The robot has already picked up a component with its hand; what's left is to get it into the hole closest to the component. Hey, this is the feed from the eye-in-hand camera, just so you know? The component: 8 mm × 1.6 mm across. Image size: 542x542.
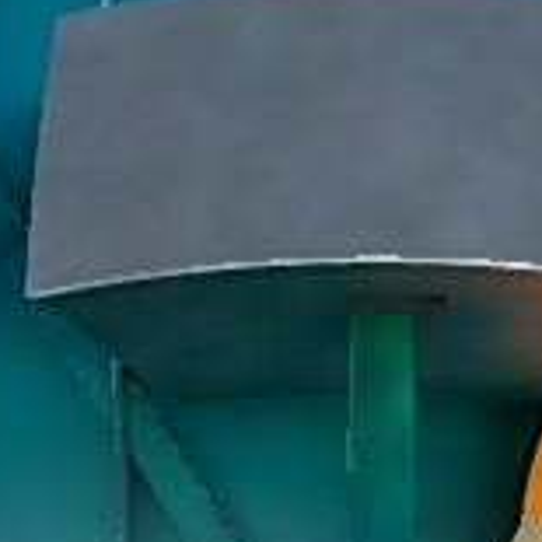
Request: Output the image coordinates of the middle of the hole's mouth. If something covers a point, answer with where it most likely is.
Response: [396, 302]
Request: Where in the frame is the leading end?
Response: [381, 314]
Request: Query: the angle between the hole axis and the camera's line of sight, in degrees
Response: 71.0°
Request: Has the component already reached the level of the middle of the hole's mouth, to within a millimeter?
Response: Yes
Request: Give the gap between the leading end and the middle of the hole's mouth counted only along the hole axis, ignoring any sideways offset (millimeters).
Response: 0.6 mm
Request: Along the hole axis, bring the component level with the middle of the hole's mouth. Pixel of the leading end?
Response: [381, 310]
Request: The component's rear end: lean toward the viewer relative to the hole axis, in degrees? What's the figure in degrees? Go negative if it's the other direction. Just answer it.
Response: 4.8
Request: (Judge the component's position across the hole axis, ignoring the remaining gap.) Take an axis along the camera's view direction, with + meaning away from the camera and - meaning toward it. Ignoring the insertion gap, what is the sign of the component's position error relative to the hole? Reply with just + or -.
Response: +
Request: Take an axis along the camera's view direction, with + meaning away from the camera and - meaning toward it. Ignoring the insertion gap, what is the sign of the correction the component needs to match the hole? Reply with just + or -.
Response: -
